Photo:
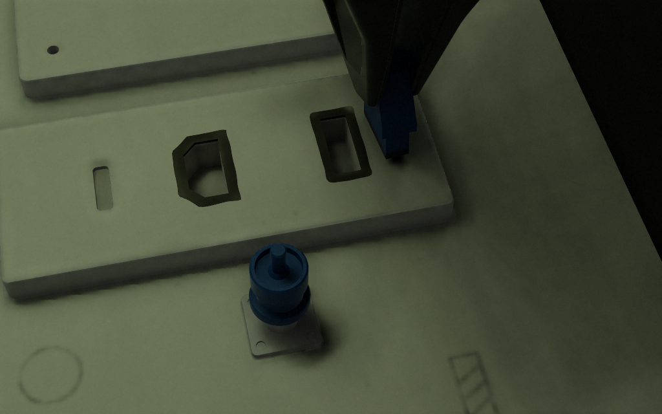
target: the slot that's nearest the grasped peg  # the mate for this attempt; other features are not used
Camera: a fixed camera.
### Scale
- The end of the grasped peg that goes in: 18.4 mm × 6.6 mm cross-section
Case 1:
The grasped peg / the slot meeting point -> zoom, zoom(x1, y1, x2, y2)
zoom(250, 20, 470, 240)
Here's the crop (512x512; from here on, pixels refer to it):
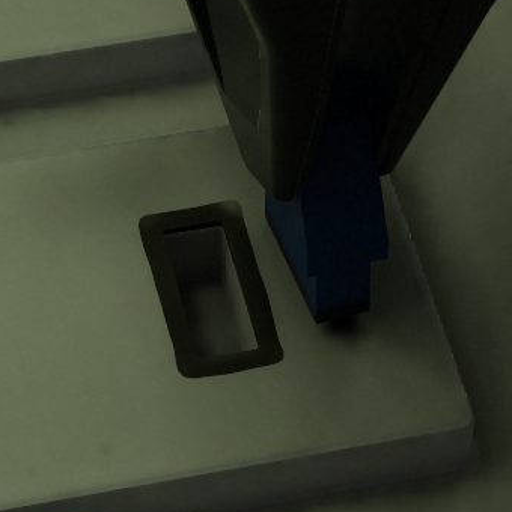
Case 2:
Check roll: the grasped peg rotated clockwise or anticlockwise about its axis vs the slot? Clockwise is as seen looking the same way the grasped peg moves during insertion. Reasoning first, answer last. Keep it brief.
Across its bottom, its midline runs from (289, 269) to (343, 256)
Matched to the slot, that would run from (289, 267) to (343, 257)
So it's rolled about 5° anticlockwise
=> Anticlockwise
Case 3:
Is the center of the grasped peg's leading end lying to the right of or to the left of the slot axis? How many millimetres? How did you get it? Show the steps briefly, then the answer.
Bottom at (316, 262), slot at (210, 288)
Gap along the axis ≈ 1.2 mm
Pushed straight in, it lands at (315, 269)
Its miss has a component of 104.2 px to the right
Scale that way ≈ 8.57 px/mm
Offset = 104.2 / 8.57 = 12.2 mm
=> 12.2 mm right
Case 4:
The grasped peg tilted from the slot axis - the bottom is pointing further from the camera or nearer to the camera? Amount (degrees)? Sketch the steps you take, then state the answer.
Bottom at (316, 262)
10 mm back along its center line: (317, 201)
If it were straight, that would be at (321, 207)
The difference has a component of 6.4 px further from the camera
At about 6.79 px/mm, that's 6.4 / 6.79 = 0.9 mm
Its rear end leans asin(0.9 / 10) = 5° that way, so its bottom points nearer to the camera
=> 5° nearer
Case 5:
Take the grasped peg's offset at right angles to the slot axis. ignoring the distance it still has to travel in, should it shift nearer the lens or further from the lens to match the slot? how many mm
nearer the lens, 3.7 mm
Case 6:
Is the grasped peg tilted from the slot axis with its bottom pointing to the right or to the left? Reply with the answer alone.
Right
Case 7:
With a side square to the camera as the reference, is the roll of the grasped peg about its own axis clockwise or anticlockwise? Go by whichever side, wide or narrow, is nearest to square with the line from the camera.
Anticlockwise
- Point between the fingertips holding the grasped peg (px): (324, 171)
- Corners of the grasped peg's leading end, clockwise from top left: (264, 216), (317, 203), (369, 310), (315, 324)
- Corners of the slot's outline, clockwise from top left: (161, 229), (223, 219), (261, 348), (197, 359)
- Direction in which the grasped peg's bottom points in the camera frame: [0.03, 0.64, 0.77]
